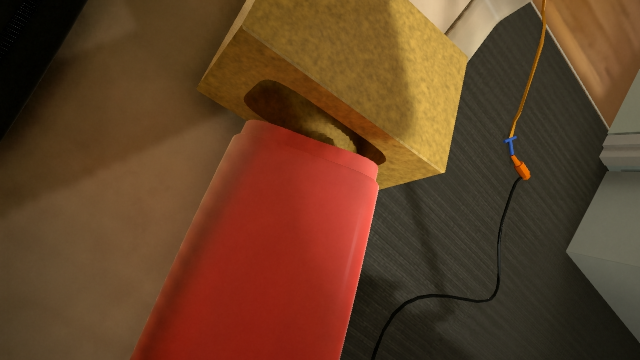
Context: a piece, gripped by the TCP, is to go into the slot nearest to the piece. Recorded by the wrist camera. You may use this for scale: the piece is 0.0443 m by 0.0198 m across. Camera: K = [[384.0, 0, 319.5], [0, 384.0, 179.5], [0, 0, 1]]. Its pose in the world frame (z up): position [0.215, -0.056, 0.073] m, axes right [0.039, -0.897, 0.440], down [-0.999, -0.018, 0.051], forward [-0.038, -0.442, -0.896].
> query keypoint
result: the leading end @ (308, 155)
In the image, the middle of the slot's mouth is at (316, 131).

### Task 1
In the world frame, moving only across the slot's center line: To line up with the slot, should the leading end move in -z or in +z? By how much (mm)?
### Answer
1.7 mm +z

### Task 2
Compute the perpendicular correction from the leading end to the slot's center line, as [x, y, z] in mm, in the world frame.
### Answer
[1.0, 1.0, 1.7]

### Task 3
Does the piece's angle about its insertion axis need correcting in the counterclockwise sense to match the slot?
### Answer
No.

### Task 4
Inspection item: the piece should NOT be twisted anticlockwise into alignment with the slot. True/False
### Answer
True

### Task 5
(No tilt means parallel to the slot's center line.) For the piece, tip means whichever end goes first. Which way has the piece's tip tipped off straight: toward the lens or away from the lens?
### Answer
Away from the lens, by 9°.

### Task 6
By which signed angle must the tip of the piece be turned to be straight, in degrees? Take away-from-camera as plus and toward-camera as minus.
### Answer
-9°

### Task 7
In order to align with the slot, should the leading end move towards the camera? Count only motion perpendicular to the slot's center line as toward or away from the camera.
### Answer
Yes

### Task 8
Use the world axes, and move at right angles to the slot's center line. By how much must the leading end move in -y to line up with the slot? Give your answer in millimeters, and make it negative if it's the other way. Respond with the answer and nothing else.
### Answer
-1.0
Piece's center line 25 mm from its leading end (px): (283, 227)
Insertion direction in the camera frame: [0.30, -0.86, 0.41]
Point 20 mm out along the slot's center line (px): (295, 187)
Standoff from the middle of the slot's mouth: 7.7 mm
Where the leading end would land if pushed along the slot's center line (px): (316, 135)
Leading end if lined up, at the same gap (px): (308, 152)
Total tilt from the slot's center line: 9°
